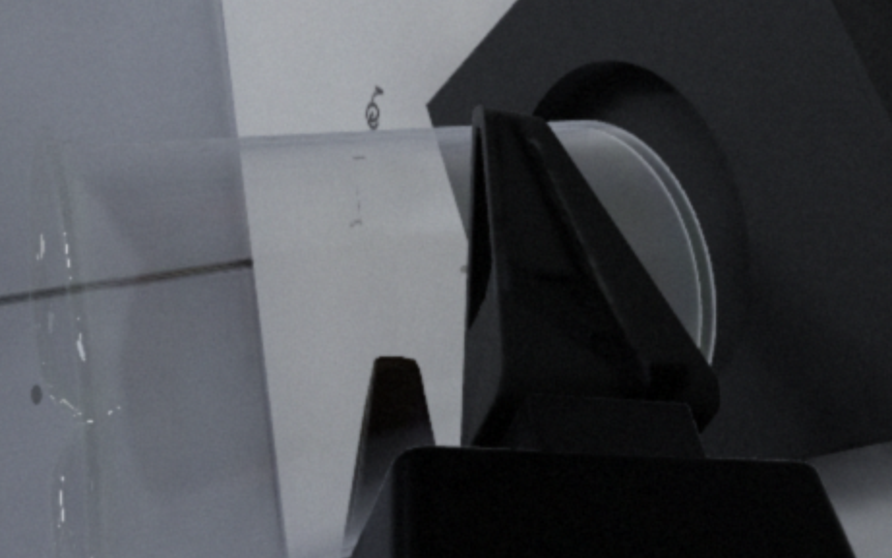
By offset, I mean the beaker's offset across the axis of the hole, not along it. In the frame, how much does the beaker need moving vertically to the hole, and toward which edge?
9 mm, toward the top edge

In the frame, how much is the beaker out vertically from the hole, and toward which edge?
9 mm, toward the bottom edge

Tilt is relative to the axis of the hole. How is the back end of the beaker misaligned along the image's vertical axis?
Tilted up

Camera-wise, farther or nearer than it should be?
Farther

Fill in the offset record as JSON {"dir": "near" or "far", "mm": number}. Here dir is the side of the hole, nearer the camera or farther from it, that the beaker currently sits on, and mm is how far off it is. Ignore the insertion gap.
{"dir": "far", "mm": 4}
